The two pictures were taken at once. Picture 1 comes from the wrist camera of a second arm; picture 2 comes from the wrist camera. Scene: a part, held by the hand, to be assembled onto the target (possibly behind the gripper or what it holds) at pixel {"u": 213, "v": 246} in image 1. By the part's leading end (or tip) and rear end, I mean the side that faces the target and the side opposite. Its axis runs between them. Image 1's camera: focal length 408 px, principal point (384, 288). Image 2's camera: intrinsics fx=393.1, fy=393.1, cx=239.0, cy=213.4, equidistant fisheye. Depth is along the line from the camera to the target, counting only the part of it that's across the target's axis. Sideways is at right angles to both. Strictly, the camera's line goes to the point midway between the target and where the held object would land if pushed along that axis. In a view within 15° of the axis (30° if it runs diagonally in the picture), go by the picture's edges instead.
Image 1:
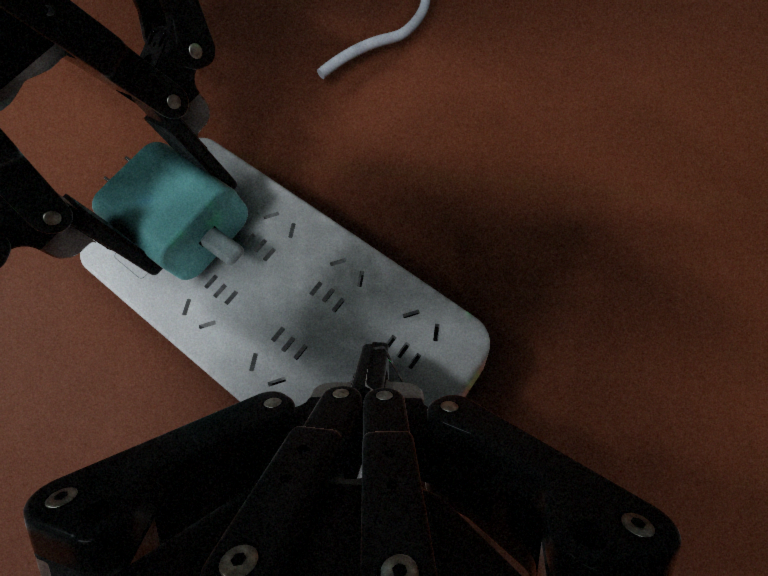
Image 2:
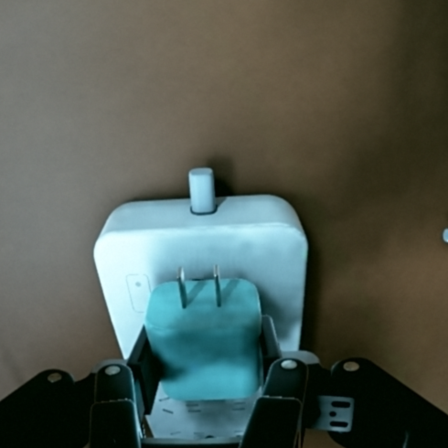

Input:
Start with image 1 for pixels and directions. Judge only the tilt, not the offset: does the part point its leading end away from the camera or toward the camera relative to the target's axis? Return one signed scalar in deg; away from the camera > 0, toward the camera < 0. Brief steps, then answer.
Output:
Leading end at (191, 226)
20 mm back along its center line: (166, 204)
If it were straight, that would be at (166, 204)
The difference has a component of 0.3 px toward the camera
At about 1.96 px/mm, that's 0.3 / 1.96 = 0.2 mm
Its rear end leans asin(0.2 / 20) = 1° that way, so its leading end points away from the camera
=> 1
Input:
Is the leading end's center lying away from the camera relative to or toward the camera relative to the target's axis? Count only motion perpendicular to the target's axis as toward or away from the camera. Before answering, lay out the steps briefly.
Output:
Image 1: leading end at (191, 226), target at (213, 246)
Image 2: leading end at (207, 317), target at (207, 334)
Let g be the gap along the axis, d the offset away from image 1's camera, and s the offset downward in image 1
s ≈ 0.2 mm
In image 1 it looks 13.0 mm out along the axis: 0.58 g + 0.81 d = 13.0
In image 2 it looks -7.6 mm out along the axis: 0.71 g - 0.7 d = -7.6
Solving: g = 3.0 mm, d = 13.9 mm
=> away
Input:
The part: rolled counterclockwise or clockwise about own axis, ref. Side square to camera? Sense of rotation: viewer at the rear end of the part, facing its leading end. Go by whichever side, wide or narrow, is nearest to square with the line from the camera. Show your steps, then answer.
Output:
Across its leading end, its midline runs from (164, 254) to (216, 199)
Square to the camera, that would run from (162, 252) to (218, 201)
So it's rolled about 5° counterclockwise
=> counterclockwise
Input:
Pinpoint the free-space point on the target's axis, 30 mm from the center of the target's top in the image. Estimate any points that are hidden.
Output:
(178, 214)
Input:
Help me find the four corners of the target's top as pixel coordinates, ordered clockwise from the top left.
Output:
(67, 253), (196, 128), (363, 239), (234, 397)
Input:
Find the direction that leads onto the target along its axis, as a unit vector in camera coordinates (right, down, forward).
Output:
[0.06, 0.33, 0.94]
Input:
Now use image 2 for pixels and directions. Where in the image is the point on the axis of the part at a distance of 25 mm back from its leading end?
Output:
(206, 361)
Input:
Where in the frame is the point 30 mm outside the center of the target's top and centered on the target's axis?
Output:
(207, 386)
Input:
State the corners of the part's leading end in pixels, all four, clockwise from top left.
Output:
(159, 280), (246, 276), (249, 348), (174, 351)
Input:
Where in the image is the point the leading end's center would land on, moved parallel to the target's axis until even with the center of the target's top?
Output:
(207, 312)
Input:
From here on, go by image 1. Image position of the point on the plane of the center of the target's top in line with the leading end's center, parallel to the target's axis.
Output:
(194, 229)
